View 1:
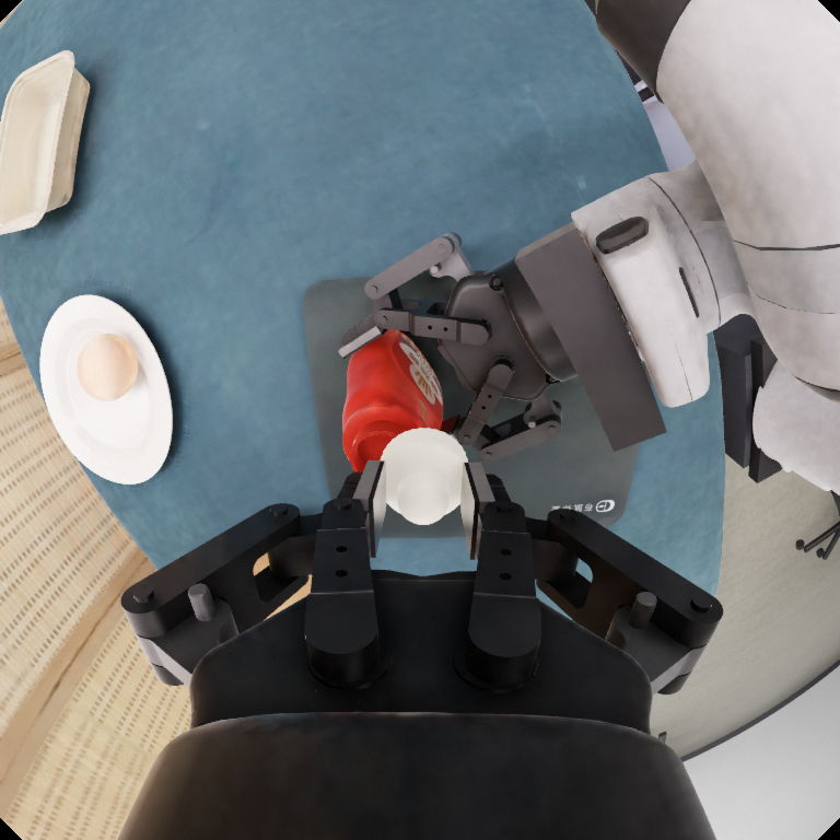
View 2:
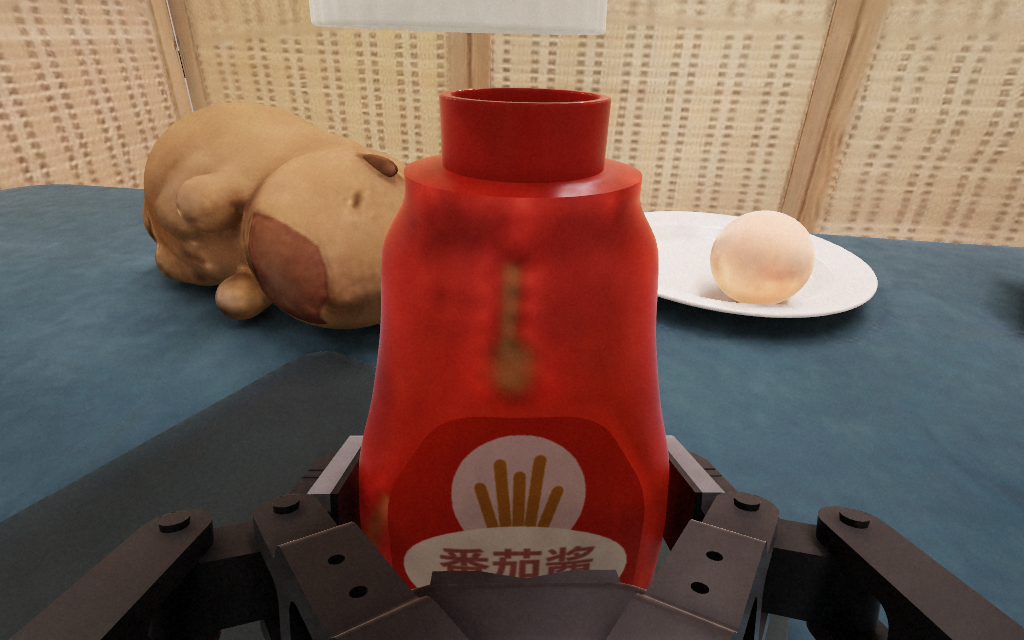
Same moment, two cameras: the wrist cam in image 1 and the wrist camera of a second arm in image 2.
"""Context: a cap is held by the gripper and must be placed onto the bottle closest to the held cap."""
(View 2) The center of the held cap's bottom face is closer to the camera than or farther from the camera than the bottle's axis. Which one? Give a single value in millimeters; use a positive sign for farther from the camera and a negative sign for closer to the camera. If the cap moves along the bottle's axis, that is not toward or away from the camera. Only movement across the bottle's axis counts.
-17

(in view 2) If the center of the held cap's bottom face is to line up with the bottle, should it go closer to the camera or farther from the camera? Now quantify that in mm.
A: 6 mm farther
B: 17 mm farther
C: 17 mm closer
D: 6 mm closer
B
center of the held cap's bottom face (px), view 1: (424, 467)
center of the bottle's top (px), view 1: (382, 460)
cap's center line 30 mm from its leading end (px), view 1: (423, 507)
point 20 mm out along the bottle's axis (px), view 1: (377, 483)
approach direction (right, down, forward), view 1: [0.02, -0.39, 0.92]
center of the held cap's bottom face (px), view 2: (462, 30)
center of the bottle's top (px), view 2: (524, 94)
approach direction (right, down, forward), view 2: [-0.02, 0.88, 0.48]
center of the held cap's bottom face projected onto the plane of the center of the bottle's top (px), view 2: (463, 103)
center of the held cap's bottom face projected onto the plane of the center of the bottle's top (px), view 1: (424, 457)
